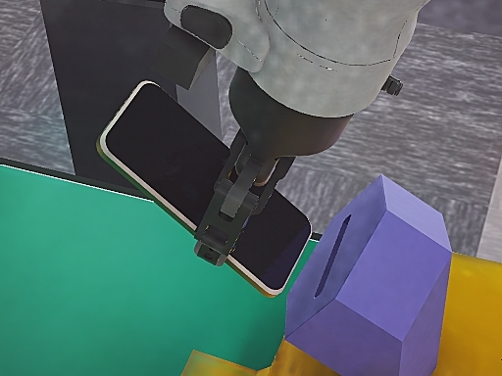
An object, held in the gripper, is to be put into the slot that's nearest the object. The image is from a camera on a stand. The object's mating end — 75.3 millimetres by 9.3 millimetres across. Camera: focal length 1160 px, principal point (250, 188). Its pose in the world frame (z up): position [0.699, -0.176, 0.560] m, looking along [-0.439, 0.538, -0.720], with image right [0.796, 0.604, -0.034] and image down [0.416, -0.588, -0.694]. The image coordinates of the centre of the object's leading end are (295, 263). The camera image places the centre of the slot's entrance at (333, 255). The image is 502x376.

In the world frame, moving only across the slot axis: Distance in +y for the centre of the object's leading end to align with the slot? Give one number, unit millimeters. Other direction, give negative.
18.0

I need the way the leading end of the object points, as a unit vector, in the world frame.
[0.75, 0.18, -0.63]

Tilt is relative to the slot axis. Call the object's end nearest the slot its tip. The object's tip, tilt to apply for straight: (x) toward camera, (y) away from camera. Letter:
x

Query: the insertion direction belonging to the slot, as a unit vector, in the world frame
[0.81, 0.27, -0.52]

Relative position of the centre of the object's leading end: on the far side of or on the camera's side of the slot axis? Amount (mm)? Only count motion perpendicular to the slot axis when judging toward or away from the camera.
Can't tell exactly from this view: somewhere between 10.0 mm to the camera's side and 2.0 mm to the far side. A closer look or another angle would help.

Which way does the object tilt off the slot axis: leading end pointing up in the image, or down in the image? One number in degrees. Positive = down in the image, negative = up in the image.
8

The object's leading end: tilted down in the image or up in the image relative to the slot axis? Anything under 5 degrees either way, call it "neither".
Down

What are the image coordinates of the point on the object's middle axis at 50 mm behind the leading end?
(243, 218)

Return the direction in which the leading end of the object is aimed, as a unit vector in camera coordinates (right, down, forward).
[0.73, 0.64, 0.22]

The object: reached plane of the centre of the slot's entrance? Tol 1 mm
No

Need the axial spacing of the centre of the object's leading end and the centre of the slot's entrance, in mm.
20.2 mm

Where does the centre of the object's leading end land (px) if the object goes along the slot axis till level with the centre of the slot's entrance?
(319, 279)
